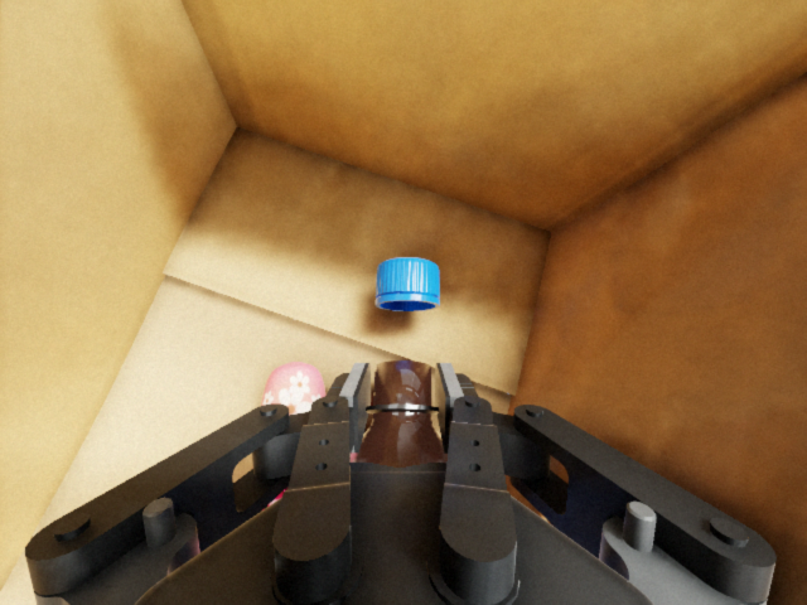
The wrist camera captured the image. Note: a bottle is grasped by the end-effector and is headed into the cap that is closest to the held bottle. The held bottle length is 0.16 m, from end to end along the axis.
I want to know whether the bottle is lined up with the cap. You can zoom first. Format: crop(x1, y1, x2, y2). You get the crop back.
crop(270, 190, 540, 460)
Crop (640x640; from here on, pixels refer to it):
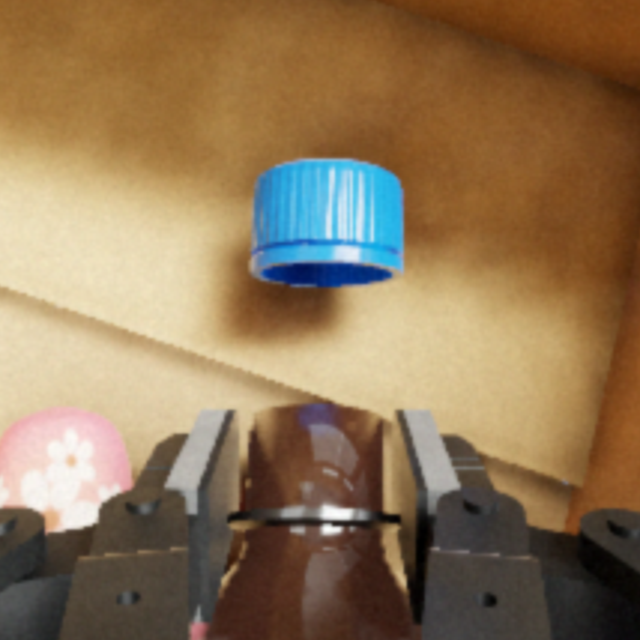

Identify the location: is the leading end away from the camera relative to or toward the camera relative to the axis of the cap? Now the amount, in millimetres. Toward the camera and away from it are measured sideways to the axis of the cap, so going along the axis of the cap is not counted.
Unclear from this view: probably between 6.0 mm toward and 8.0 mm away. I'd look again from closer, or from another side.

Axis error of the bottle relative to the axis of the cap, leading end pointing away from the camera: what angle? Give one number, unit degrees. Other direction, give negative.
12

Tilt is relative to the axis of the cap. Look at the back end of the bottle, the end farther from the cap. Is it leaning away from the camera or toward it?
Toward it

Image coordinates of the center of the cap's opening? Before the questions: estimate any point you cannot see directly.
(326, 274)

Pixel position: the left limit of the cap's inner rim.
(260, 274)

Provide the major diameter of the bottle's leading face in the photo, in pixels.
133

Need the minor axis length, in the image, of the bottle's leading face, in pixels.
29

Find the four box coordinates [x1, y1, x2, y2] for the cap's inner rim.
[261, 262, 393, 285]

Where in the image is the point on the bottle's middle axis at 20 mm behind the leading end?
(314, 529)

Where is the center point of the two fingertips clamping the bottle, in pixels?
(315, 470)

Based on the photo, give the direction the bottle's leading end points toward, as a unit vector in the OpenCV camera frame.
[0.01, -0.92, 0.40]

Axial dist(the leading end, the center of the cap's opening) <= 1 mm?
no

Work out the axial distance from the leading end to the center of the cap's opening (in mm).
27.8

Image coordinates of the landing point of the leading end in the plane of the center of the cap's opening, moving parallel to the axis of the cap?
(317, 275)
